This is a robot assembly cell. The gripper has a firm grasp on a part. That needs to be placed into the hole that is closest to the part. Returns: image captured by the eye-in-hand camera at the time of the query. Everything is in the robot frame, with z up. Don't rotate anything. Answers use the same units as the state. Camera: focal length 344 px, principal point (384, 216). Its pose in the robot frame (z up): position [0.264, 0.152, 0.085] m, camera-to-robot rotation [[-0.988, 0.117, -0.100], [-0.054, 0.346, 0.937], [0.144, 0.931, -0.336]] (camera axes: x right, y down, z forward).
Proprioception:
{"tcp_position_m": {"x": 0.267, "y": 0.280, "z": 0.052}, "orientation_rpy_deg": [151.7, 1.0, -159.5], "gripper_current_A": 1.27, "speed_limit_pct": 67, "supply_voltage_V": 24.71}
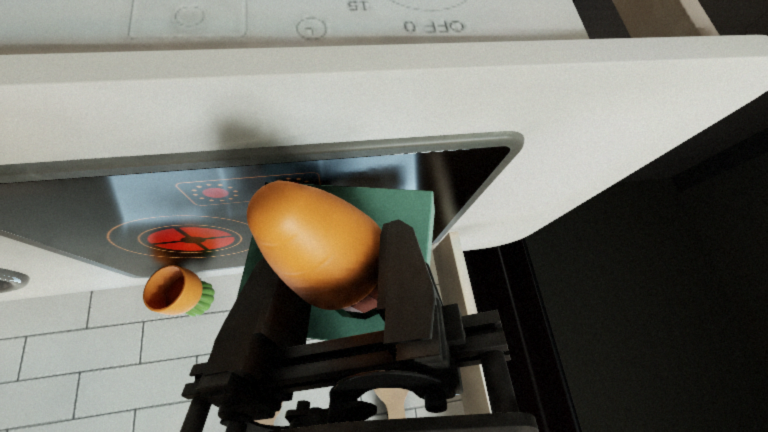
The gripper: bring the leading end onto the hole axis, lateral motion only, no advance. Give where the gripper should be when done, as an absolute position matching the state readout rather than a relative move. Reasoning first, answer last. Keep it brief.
Now at {"x": 0.267, "y": 0.280, "z": 0.052}
Move by {"x": 0.001, "y": 0.000, "z": -0.001}
x: 0.267 + 0.001 = 0.268
y: 0.280 + 0.000 = 0.280
z: 0.052 - 0.001 = 0.051
Final answer: {"x": 0.268, "y": 0.280, "z": 0.051}

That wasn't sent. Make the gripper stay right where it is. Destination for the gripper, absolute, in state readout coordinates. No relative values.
{"x": 0.267, "y": 0.280, "z": 0.052}
